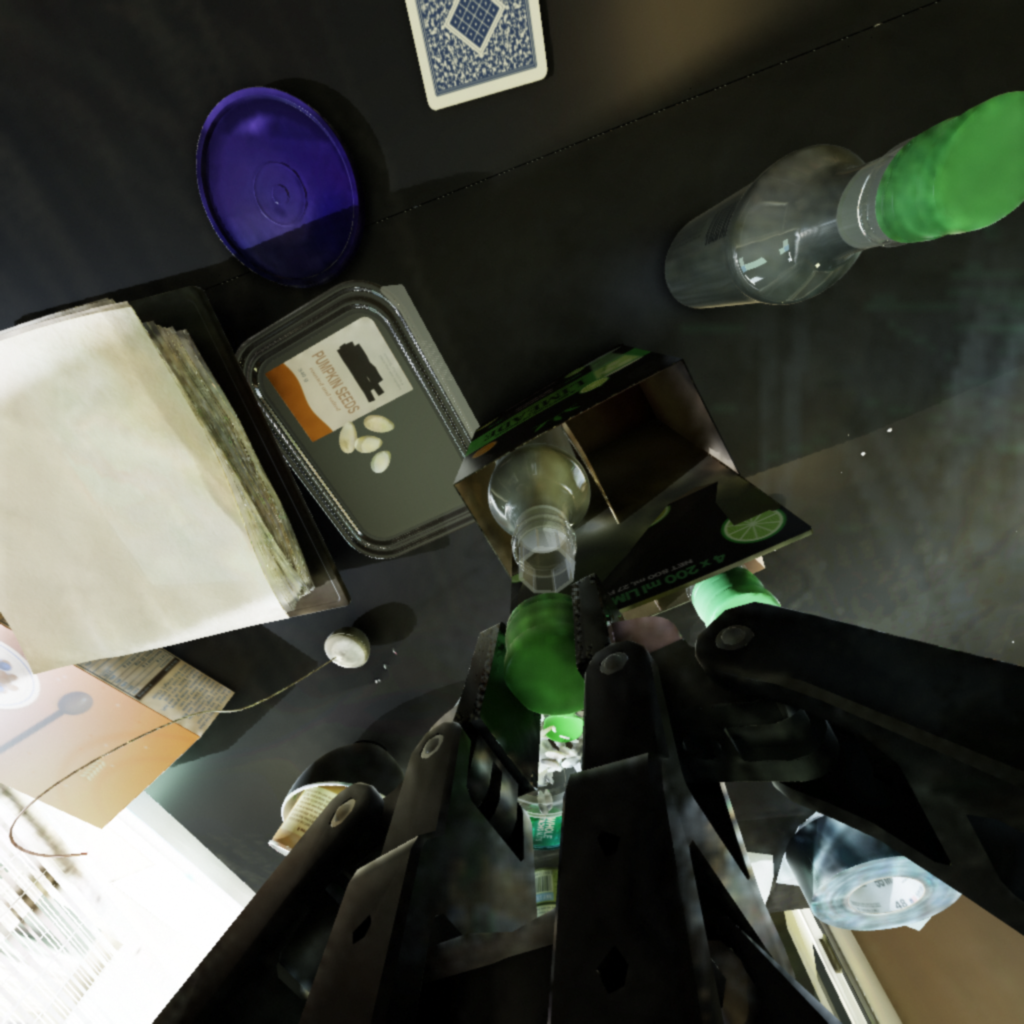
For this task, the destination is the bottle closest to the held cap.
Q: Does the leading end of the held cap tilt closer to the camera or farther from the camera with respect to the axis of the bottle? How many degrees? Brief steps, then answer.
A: Leading end at (551, 630)
10 mm back along its center line: (554, 656)
If it were straight, that would be at (554, 657)
The difference has a component of 1.1 px closer to the camera
At about 3.01 px/mm, that's 1.1 / 3.01 = 0.4 mm
Its rear end leans asin(0.4 / 10) = 2° that way, so its leading end points farther from the camera
So: farther, 2°
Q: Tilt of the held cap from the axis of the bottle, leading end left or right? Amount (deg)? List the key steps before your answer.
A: Leading end at (551, 630)
10 mm back along its center line: (554, 656)
If it were straight, that would be at (554, 657)
The difference has a component of 0.3 px right
At about 3.96 px/mm, that's 0.3 / 3.96 = 0.1 mm
Its rear end leans asin(0.1 / 10) = 1° that way, so its leading end points left
So: left, 1°
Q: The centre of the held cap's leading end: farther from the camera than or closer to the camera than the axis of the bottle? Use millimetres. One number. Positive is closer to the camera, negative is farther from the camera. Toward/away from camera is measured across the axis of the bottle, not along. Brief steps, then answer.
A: Leading end at (551, 630), bottle at (546, 570)
Gap along the axis ≈ 30.2 mm
Pushed straight on, it lands at (545, 570)
Its miss has a component of 0.2 px closer to the camera
Scale that way ≈ 2.48 px/mm
Offset = 0.2 / 2.48 = 0.1 mm
So: 0.1
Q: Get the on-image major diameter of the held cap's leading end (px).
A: 91 px
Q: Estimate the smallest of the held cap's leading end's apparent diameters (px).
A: 74 px
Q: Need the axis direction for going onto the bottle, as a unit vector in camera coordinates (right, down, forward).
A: [0.02, -0.42, 0.91]
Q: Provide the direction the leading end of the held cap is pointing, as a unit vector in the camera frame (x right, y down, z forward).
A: [0.02, -0.38, 0.92]
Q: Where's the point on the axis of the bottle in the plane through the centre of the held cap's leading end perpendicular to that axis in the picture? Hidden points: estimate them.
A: (553, 630)
